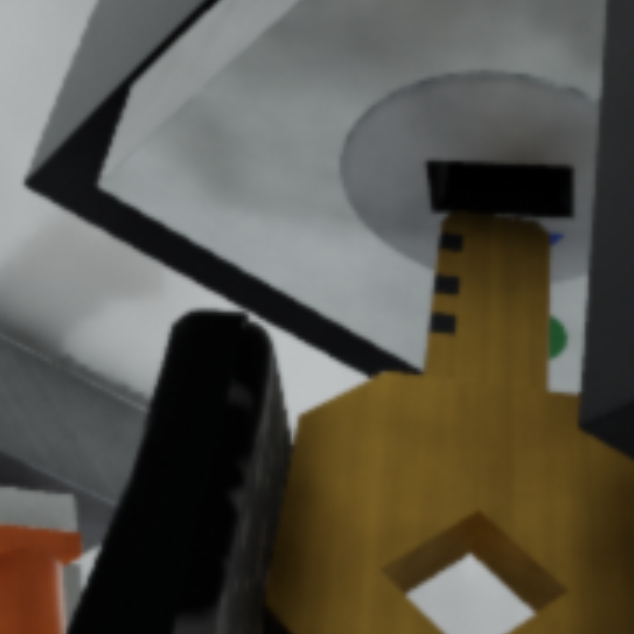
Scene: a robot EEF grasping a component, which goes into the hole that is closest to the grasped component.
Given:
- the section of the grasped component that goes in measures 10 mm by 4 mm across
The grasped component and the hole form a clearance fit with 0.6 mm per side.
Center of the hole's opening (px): (500, 189)
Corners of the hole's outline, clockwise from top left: (433, 165), (566, 170), (566, 213), (438, 207)
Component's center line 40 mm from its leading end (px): (473, 558)
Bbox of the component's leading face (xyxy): [444, 204, 545, 241]
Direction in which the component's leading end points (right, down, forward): [0.03, -0.64, 0.76]
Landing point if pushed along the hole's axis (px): (496, 208)
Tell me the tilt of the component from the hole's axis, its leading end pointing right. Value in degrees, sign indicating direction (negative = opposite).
-2.0
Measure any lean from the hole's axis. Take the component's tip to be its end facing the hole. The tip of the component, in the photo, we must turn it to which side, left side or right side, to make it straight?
right
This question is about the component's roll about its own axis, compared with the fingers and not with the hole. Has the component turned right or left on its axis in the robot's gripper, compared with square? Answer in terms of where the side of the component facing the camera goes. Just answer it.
Right
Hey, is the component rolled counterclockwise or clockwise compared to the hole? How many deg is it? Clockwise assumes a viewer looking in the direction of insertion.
Clockwise, 9.1°
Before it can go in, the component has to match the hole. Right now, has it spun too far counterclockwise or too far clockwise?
clockwise
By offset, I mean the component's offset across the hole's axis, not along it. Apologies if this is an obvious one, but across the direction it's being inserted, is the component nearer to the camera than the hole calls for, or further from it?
further
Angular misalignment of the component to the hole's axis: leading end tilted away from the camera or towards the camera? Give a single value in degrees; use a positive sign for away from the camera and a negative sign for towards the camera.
14.6
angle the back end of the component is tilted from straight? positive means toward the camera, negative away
+14.6°
